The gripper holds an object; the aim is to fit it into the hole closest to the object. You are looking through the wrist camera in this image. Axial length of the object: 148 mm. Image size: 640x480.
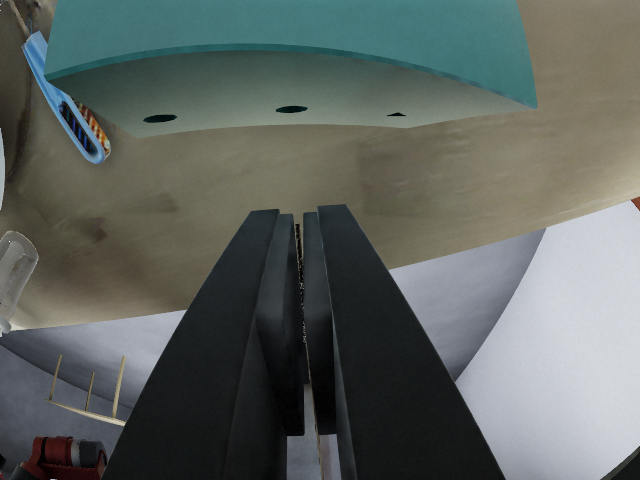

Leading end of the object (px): (297,223)
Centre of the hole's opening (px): (291,109)
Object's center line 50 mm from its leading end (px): (313,395)
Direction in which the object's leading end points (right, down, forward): [-0.07, -0.98, -0.18]
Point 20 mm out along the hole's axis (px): (297,196)
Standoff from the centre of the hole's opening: 26.3 mm
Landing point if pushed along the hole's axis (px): (289,109)
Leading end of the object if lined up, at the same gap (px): (299,223)
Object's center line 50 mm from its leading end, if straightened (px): (312,390)
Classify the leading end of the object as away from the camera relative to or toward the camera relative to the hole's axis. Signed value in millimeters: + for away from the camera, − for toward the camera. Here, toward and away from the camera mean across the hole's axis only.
0.1
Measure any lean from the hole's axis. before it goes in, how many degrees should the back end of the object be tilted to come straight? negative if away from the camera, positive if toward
-3°
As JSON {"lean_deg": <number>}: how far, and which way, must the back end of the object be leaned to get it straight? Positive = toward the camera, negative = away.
{"lean_deg": -3}
